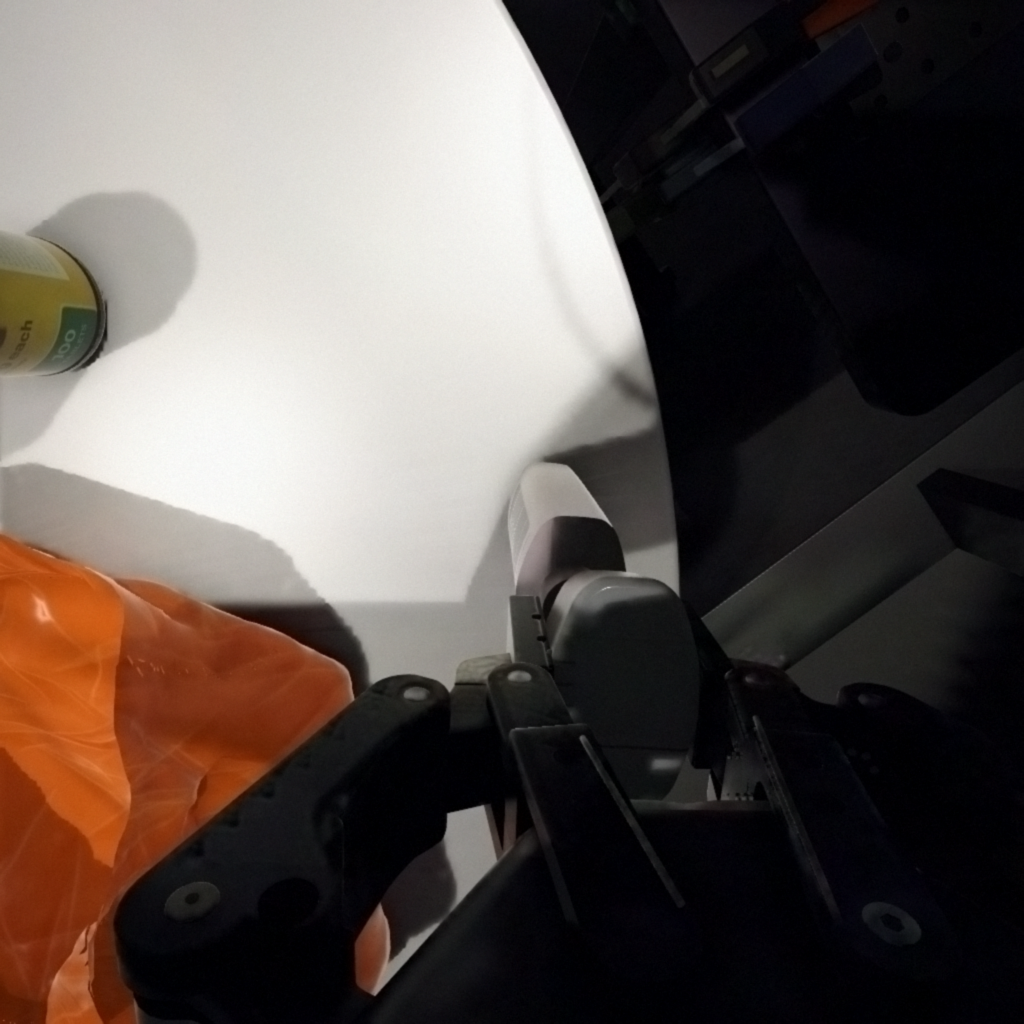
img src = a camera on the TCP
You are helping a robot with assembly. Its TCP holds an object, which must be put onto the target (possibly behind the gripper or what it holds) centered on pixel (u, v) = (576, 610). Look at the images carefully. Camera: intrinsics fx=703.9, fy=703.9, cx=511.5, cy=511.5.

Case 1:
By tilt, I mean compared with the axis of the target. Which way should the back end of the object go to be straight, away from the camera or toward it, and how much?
Away from the camera, 12 degrees.
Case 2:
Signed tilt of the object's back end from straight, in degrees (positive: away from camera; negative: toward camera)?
-12°
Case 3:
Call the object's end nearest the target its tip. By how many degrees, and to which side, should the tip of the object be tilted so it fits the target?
6° to the right
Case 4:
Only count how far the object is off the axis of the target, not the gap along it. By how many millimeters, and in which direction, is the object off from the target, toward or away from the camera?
4.1 mm away from the camera
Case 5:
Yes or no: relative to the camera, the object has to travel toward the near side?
Yes
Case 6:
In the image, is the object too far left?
No
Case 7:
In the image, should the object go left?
Yes
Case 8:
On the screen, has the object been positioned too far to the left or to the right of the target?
It has been positioned too far to the right.
